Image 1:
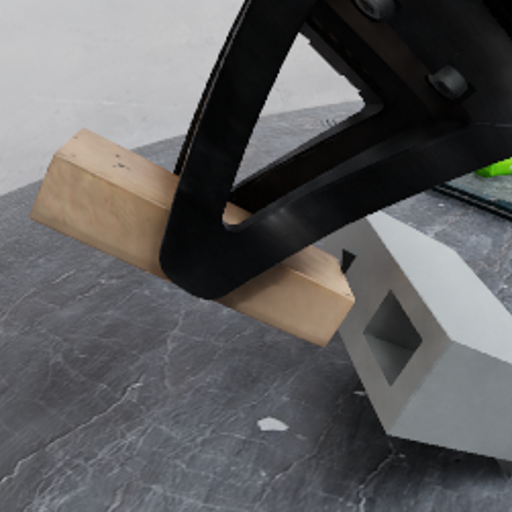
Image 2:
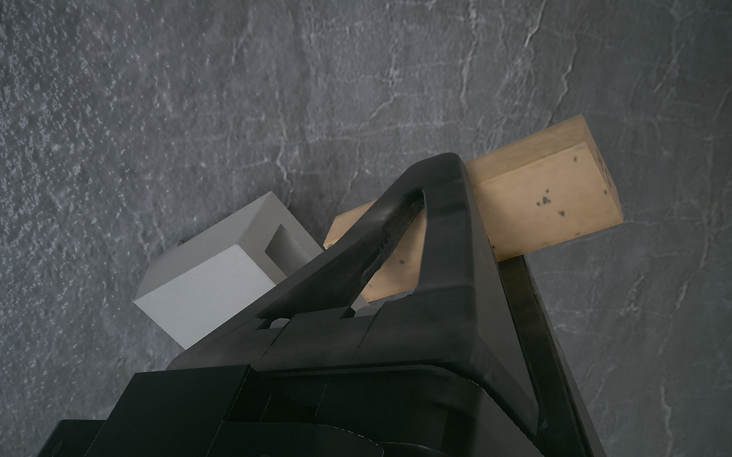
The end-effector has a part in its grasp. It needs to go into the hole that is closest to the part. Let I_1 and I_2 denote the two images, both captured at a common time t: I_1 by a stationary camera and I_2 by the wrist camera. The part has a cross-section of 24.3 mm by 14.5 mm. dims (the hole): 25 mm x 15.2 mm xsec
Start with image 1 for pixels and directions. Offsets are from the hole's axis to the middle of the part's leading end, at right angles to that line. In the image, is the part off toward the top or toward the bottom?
Top

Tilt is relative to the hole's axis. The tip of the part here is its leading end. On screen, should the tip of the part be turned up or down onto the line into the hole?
up

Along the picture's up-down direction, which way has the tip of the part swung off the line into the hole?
Downward

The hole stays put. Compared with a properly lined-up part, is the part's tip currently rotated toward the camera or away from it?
The tip is rotated 2° toward the camera.

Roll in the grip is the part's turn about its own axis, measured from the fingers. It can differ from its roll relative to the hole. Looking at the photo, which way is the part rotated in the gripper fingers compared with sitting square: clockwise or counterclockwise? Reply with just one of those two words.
clockwise

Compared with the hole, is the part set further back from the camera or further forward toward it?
Further back

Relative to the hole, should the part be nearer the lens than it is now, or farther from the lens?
Nearer

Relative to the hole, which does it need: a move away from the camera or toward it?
toward
